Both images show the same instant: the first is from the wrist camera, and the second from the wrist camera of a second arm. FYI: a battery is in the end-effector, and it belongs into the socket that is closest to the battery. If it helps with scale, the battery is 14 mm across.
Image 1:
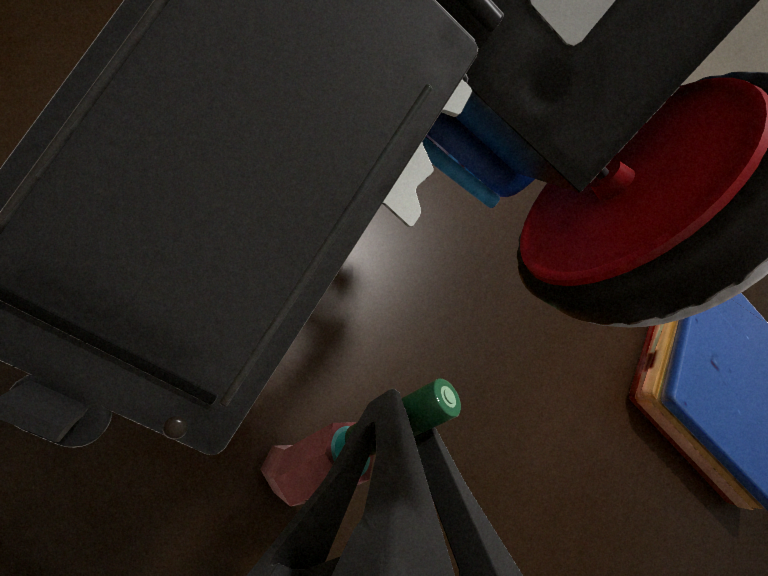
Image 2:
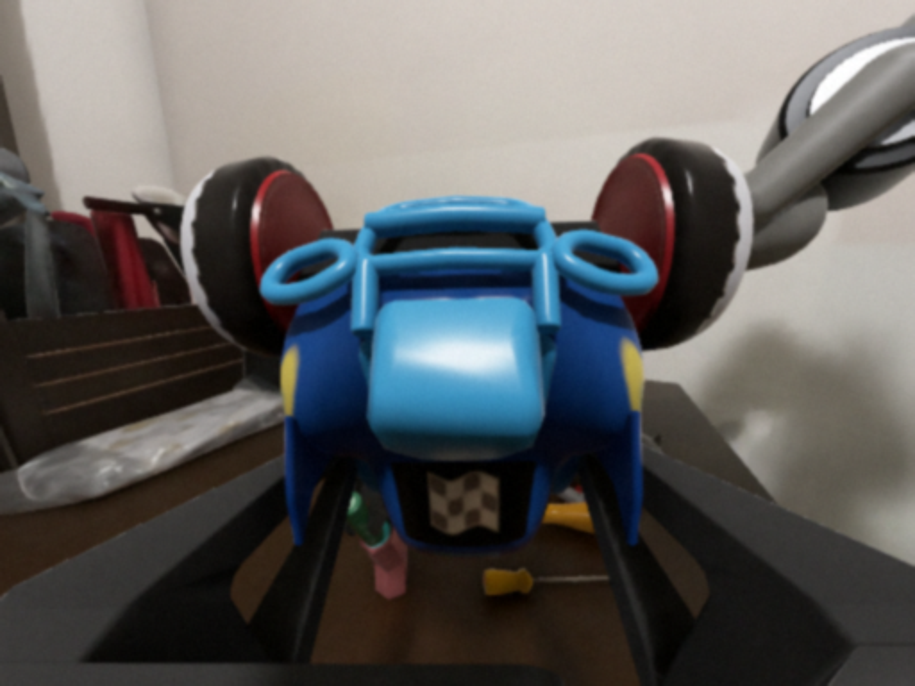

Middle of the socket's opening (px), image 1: (351, 451)
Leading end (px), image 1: (357, 442)
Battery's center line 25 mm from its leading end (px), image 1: (399, 421)
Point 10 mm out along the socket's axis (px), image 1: (367, 443)
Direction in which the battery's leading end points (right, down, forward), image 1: [-0.68, 0.53, 0.51]
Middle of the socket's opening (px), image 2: (376, 531)
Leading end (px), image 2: (374, 535)
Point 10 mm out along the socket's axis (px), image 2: (372, 525)
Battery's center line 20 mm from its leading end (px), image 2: (364, 523)
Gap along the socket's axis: 2.1 mm
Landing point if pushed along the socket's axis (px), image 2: (375, 537)
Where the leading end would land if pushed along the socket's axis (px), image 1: (354, 444)
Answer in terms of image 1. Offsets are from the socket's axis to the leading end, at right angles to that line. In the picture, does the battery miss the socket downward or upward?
It misses upward in the picture.
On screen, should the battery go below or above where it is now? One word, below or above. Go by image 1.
below
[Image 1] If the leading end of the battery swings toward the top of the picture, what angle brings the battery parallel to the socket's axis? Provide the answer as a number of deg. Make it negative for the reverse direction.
0
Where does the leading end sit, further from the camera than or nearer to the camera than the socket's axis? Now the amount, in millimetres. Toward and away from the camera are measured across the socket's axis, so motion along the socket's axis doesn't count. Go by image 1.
2.8 mm further
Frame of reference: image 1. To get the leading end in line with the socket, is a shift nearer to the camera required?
Yes
